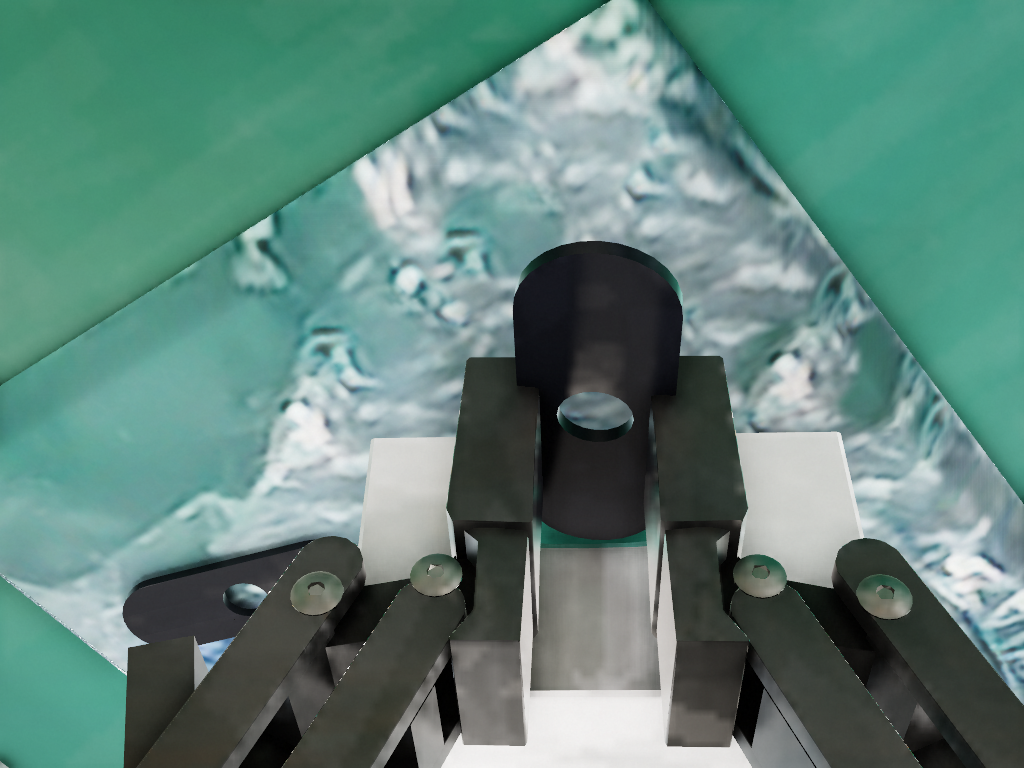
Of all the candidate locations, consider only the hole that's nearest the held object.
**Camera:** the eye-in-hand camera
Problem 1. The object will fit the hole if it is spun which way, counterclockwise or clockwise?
counterclockwise

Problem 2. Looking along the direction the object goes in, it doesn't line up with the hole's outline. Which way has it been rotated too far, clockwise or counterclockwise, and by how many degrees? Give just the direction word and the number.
clockwise 6

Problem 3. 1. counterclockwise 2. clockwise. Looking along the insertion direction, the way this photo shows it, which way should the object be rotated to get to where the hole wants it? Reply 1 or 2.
1

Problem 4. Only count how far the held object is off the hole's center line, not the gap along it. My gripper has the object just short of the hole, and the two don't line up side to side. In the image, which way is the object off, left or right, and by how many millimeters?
Right, 1 mm

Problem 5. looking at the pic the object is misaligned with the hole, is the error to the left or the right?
to the right

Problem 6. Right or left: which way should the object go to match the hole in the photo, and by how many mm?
Left, 1 mm

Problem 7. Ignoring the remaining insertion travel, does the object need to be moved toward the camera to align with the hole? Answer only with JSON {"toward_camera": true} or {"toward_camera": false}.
{"toward_camera": false}

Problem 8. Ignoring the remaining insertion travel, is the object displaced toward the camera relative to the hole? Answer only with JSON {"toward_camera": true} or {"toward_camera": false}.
{"toward_camera": true}

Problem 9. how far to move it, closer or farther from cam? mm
farther, 2 mm

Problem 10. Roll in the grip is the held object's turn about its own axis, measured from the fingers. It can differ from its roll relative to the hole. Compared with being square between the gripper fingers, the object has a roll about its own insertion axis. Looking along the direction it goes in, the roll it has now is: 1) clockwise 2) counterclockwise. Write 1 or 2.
1
